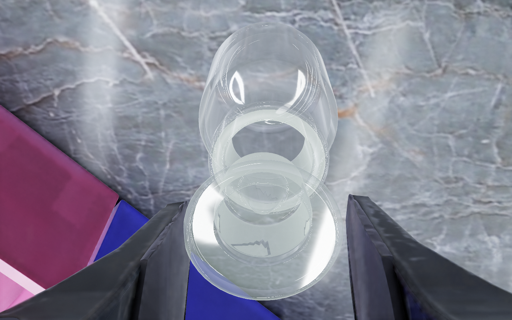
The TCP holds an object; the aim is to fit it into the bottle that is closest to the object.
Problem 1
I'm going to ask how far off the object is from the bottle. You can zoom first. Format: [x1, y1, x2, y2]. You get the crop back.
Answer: [150, 80, 330, 260]
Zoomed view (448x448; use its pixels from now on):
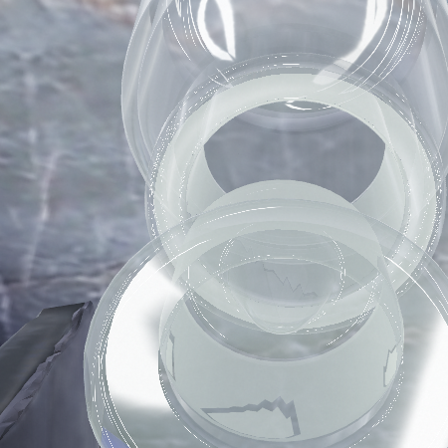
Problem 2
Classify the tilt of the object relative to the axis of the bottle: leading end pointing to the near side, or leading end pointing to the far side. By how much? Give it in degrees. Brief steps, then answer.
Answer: Leading end at [281, 273]
20 mm back along its center line: [281, 370]
If it were straight, that would be at [280, 369]
The difference has a component of 1.3 px to the far side
At about 8.94 px/mm, that's 1.3 / 8.94 = 0.1 mm
Its back end leans asin(0.1 / 20) = 0° that way
So: 0 degrees
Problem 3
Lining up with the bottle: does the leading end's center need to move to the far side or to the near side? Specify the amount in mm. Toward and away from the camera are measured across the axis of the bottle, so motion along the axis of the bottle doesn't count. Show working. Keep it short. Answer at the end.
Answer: Leading end at [281, 273], bottle at [295, 205]
Gap along the axis ≈ 8.3 mm
Pushed straight in, it lands at [281, 239]
Its miss has a component of 33.9 px to the far side
Scale that way ≈ 8.0 px/mm
Offset = 33.9 / 8.0 = 4.2 mm
So: 4.2 mm to the near side
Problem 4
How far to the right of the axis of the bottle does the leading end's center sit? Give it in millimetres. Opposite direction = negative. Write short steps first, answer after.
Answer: Leading end at [281, 273], bottle at [295, 205]
Gap along the axis ≈ 8.3 mm
Pushed straight in, it lands at [281, 239]
Its miss has a component of 14.2 px left
Scale that way ≈ 8.88 px/mm
Offset = 14.2 / 8.88 = 1.6 mm
So: -1.6
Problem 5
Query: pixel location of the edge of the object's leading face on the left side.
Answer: [177, 273]
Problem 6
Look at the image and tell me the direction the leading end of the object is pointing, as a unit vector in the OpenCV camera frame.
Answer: [0.01, -0.43, 0.91]
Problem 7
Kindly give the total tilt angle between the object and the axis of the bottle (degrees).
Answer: 1
